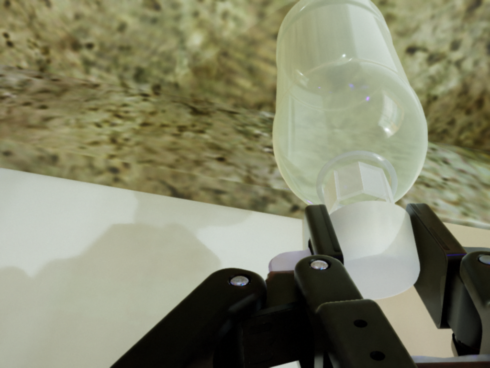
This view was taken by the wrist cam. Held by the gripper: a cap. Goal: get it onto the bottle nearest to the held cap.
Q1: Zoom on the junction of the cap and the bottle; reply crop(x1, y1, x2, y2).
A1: crop(300, 170, 440, 310)
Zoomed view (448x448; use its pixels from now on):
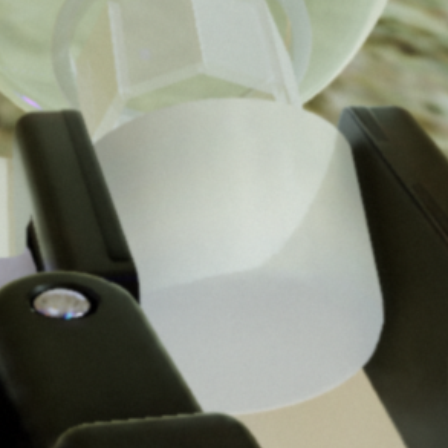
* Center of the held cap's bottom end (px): (209, 181)
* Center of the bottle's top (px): (197, 152)
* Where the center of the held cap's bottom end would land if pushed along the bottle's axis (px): (203, 151)
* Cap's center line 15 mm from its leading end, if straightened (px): (228, 288)
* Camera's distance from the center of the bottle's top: 17.7 cm
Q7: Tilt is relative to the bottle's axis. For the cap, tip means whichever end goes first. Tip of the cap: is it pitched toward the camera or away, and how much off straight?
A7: Toward, 16°
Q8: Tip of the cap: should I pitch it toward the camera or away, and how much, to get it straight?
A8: Away, 16°
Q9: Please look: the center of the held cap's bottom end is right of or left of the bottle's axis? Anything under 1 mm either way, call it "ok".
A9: ok
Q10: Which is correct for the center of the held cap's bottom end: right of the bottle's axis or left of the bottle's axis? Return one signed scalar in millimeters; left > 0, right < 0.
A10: -1
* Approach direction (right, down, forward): [0.06, -0.59, 0.81]
